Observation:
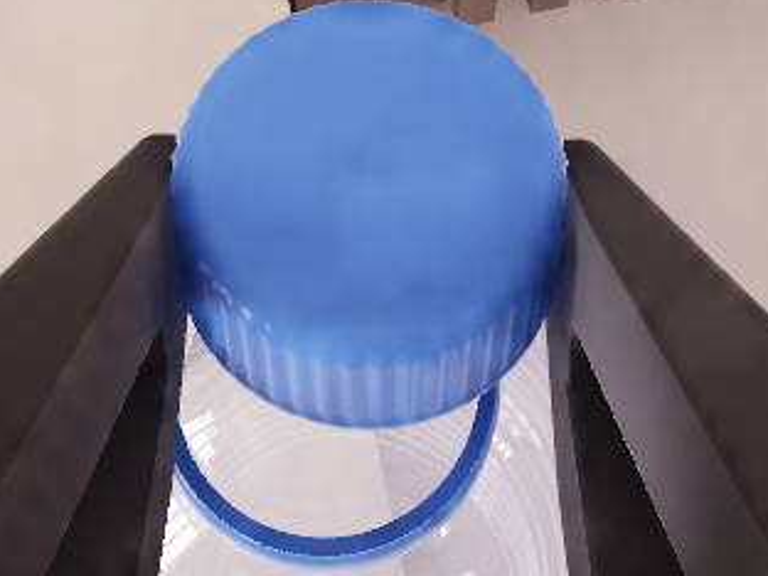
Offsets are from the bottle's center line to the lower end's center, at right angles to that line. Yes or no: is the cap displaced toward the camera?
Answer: No

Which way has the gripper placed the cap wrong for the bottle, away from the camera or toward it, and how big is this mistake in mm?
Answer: Away from the camera, 5.8 mm.

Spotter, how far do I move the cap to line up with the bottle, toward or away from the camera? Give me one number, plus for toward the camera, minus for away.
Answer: +5.8 mm

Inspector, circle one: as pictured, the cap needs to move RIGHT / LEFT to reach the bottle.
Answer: Left

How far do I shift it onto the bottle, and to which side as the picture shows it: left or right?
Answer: 3.4 mm to the left

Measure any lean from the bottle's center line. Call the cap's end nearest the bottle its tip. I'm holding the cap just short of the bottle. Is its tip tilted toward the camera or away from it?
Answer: Toward the camera.
